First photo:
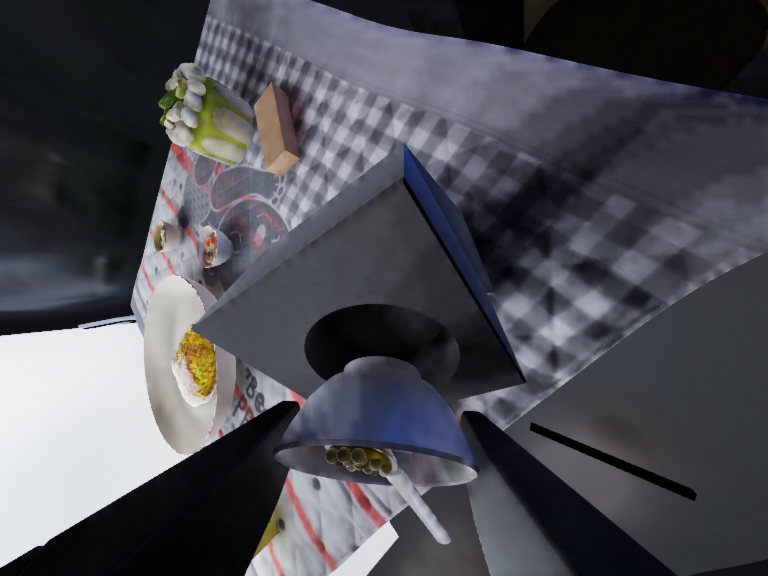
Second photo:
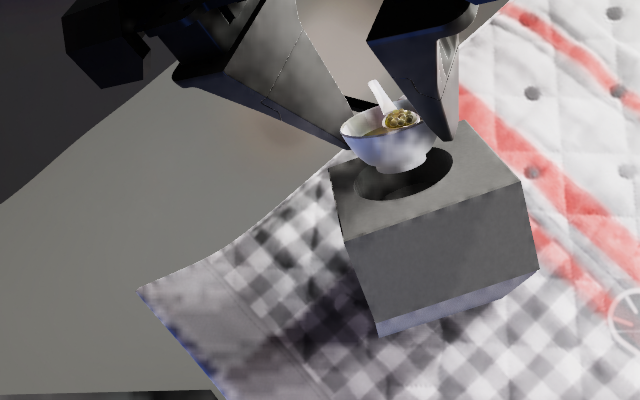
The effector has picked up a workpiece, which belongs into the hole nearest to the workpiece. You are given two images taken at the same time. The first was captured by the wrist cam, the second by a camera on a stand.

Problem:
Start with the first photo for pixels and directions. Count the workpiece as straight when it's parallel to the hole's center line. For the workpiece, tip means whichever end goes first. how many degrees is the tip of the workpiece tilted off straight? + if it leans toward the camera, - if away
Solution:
+5.9°

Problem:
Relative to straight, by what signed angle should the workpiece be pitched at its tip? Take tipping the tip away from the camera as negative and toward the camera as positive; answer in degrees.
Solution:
-5.9°

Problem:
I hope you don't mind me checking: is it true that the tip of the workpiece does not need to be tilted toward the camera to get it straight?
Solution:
Yes

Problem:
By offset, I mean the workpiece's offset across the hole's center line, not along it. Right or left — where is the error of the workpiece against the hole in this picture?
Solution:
Right

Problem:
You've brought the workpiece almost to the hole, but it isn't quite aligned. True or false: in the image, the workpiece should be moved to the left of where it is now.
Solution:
True

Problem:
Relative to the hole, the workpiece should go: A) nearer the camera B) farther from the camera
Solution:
A

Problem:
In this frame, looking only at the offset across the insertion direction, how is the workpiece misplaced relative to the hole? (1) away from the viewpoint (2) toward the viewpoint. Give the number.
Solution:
1
